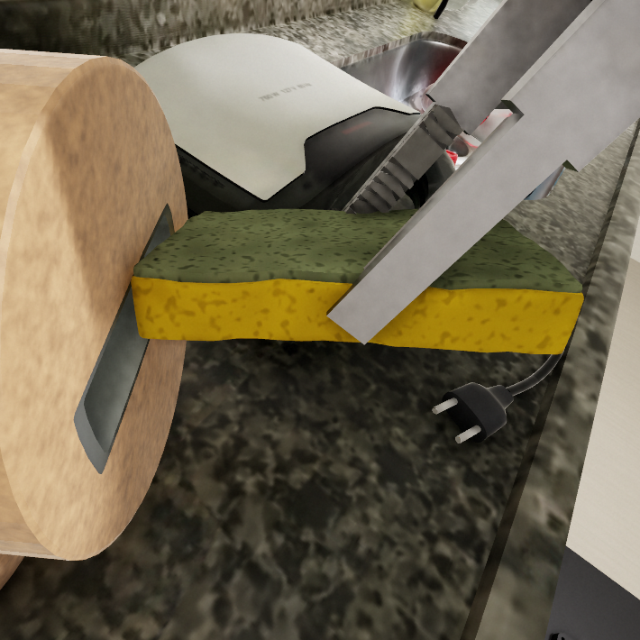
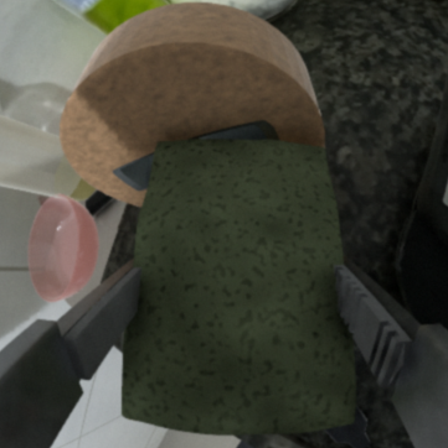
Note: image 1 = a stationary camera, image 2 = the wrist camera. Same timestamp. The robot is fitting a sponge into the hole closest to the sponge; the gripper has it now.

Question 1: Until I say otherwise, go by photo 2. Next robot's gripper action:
Swing the sponge's back end 3.5 degrees away from the camera, pivoting on its leading end. Turn it 21.3 degrees counterclockwise, as seen from its back end. Move the sponge 22.8 mm left and 11.5 mm away from the camera. Then guide it straight in.
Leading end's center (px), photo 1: x=173, y=261
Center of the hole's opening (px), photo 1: x=139, y=316
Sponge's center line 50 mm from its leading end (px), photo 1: x=328, y=265
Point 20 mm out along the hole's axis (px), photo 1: x=208, y=322
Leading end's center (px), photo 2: x=240, y=151
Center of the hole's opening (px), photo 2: x=189, y=158
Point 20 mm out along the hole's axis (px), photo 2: x=187, y=194
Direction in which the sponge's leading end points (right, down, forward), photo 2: [0.02, -0.96, 0.28]
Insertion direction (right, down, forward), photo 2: [-0.01, -0.98, 0.22]
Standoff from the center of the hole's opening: 3.9 mm
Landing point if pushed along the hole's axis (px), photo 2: x=239, y=144
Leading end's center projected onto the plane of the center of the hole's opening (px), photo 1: x=161, y=260

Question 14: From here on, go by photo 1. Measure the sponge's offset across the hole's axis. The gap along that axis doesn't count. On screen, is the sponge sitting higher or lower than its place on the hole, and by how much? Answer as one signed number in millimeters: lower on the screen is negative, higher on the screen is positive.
+17.7 mm

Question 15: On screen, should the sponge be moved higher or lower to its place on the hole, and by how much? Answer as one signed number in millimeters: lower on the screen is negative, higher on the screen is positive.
-17.7 mm
